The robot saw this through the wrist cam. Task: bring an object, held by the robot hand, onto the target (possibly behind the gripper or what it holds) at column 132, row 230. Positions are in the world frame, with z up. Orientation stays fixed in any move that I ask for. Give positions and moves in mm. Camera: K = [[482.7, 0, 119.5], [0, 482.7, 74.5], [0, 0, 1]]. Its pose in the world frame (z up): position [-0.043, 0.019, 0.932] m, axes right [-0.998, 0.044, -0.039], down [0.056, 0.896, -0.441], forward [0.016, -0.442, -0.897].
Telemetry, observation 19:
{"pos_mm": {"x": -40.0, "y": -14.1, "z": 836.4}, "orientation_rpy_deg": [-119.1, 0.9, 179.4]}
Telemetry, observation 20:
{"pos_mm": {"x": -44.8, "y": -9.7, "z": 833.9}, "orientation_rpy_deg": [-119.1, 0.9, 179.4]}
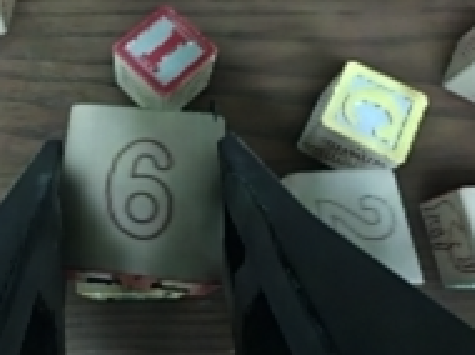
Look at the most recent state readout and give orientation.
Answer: [-119.1, 0.9, 179.4]

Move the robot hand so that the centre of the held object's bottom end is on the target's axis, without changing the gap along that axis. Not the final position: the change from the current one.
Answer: {"x": 2.2, "y": -0.4, "z": 0.0}

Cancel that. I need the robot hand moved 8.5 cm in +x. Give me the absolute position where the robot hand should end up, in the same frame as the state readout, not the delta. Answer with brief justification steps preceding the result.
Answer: Now at {"x": -44.8, "y": -9.7, "z": 833.9}
Move by {"x": 85.0, "y": 0.0, "z": 0.0}
x: -44.8 + 85.0 = 40.2
y: -9.7 + 0.0 = -9.7
z: 833.9 + 0.0 = 833.9
Final answer: {"x": 40.2, "y": -9.7, "z": 833.9}
